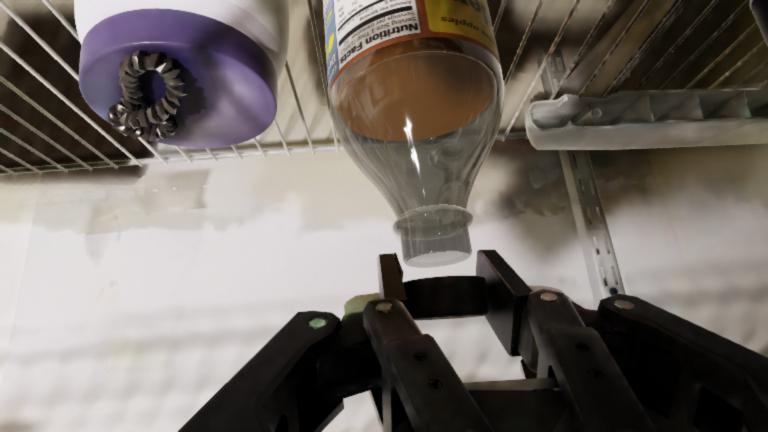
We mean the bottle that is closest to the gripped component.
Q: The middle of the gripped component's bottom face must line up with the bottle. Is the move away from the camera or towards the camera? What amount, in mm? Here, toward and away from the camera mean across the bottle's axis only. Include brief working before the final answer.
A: Leading end at x=442, y=281, bottle at x=437, y=260
Gap along the axis ≈ 7.0 mm
Pushed straight on, it lands at x=440, y=262
Its miss has a component of 2.2 px away from the camera
Scale that way ≈ 0.63 px/mm
Offset = 2.2 / 0.63 = 3.5 mm
=> 3.5 mm towards

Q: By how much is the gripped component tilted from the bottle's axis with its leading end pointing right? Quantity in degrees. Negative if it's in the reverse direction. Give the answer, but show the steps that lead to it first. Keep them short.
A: Leading end at x=442, y=281
10 mm back along its center line: x=445, y=309
If it were straight, that would be at x=445, y=309
The difference has a component of 1.0 px left
At about 2.87 px/mm, that's 1.0 / 2.87 = 0.3 mm
Its back end leans asin(0.3 / 10) = 2° that way, so its leading end points right
=> +2

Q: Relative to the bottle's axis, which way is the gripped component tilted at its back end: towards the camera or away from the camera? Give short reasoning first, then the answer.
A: If it were straight, the gripped component would be seen about 79° from end-on
It's seen about 84° from end-on
Its back end leans 84 - 79 = 5° away from the camera, so its leading end points towards the camera
=> Away
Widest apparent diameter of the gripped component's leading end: 85 px
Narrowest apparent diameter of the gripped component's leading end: 9 px
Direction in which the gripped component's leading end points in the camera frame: [-0.06, -0.96, 0.26]
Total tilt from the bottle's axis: 5°
